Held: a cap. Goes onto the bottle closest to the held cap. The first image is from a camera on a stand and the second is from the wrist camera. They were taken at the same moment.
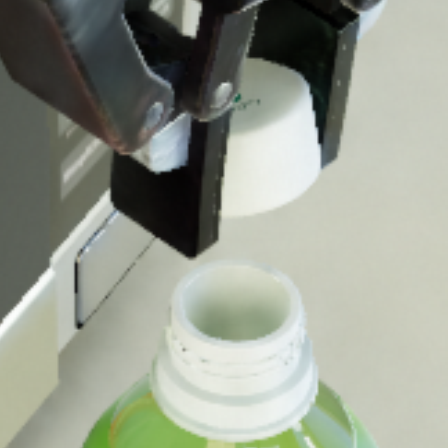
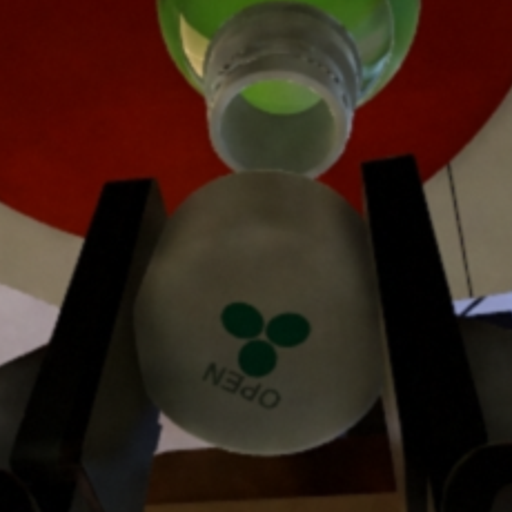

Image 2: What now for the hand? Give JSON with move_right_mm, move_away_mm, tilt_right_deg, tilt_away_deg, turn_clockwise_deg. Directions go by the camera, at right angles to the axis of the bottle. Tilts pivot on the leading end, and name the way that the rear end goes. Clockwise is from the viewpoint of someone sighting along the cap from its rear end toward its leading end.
{"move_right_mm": 0.1, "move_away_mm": -0.3, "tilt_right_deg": 0, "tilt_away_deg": 14, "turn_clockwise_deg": 0}

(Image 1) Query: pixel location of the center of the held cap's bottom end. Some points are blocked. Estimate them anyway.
(240, 176)

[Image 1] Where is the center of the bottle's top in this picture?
(236, 302)

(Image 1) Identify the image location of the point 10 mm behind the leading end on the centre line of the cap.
(232, 130)

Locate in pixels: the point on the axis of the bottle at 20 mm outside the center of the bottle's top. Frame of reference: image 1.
(238, 226)

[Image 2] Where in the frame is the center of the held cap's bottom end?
(267, 268)

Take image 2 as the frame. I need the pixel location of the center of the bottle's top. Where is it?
(278, 131)

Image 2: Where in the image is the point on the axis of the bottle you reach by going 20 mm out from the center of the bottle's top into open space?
(272, 204)

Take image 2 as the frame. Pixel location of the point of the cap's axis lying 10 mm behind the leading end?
(263, 312)

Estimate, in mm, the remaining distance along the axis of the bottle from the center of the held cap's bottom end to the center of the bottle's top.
32.9 mm

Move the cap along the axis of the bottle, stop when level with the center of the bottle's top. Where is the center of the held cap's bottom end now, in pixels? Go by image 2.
(277, 132)

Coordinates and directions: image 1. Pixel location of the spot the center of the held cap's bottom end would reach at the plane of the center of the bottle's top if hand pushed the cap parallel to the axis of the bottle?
(236, 303)

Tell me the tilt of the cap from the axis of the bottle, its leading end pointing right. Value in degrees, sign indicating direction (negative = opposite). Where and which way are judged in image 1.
9

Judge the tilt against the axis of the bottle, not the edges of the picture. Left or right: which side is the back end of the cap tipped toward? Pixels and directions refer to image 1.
Left
